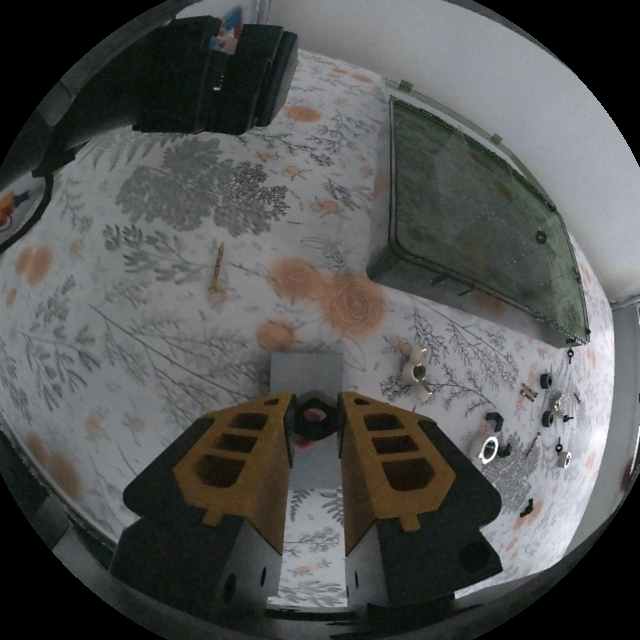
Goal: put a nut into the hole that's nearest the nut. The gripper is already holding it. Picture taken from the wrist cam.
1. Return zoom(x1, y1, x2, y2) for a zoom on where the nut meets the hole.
zoom(230, 310, 420, 500)
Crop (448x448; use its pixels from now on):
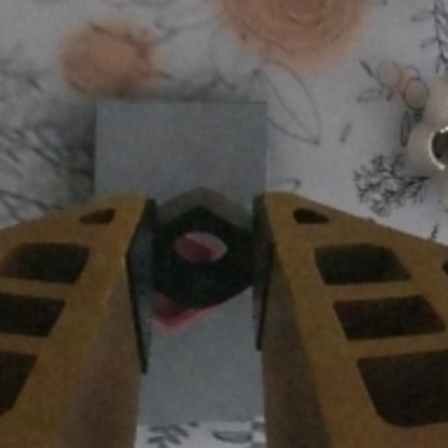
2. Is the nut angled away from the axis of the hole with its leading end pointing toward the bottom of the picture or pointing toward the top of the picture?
Up
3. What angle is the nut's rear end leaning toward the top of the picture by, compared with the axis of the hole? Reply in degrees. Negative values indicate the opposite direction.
-17
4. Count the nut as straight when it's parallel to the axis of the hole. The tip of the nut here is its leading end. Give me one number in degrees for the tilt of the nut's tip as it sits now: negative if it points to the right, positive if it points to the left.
-12°
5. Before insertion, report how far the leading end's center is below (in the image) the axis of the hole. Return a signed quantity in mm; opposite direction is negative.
-15.4
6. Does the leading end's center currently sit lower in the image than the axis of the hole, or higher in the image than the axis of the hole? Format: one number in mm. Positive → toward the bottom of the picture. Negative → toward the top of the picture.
-15.4
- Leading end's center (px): (200, 235)
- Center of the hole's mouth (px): (171, 279)
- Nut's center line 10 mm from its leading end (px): (199, 261)
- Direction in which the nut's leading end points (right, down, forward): [0.01, -0.08, 1.00]
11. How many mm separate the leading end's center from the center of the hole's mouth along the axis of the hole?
Unclear when looking along the axis: about 25 to 40 mm. A look from the side would help.
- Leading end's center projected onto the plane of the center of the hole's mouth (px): (174, 215)
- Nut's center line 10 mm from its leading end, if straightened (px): (212, 244)
